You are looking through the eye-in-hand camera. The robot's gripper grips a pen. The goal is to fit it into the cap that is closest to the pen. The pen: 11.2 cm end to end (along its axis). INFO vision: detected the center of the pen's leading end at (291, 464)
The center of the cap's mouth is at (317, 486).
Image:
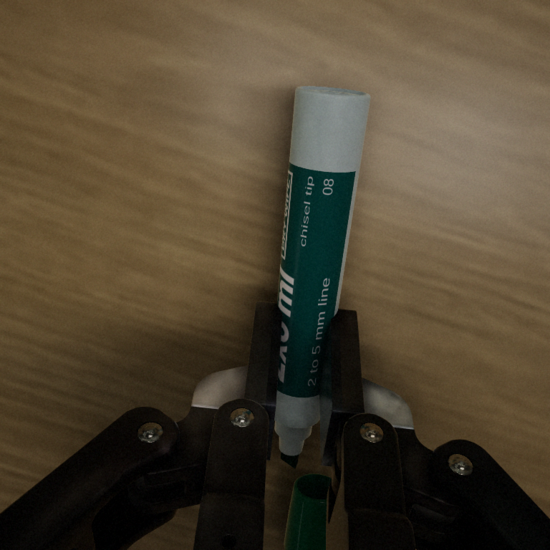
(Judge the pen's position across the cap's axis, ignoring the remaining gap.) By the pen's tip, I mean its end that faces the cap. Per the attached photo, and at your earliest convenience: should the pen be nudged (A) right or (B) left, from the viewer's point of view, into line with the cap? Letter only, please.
A
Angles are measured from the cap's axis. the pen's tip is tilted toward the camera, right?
no
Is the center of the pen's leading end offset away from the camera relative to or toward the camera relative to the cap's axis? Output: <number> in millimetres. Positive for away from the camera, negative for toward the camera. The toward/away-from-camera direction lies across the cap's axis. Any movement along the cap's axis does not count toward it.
-5
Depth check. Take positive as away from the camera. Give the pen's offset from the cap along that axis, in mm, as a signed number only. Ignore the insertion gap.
-5
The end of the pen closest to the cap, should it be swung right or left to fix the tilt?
It should be swung right.
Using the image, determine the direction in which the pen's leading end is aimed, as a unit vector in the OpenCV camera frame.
[-0.09, 0.92, 0.38]
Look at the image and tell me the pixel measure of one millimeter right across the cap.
3.1
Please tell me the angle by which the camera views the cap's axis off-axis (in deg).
57
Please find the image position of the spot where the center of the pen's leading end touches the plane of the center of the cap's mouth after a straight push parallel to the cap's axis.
(289, 492)
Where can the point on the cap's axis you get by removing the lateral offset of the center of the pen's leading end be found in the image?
(320, 459)
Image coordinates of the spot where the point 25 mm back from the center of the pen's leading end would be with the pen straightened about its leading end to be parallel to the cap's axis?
(298, 390)
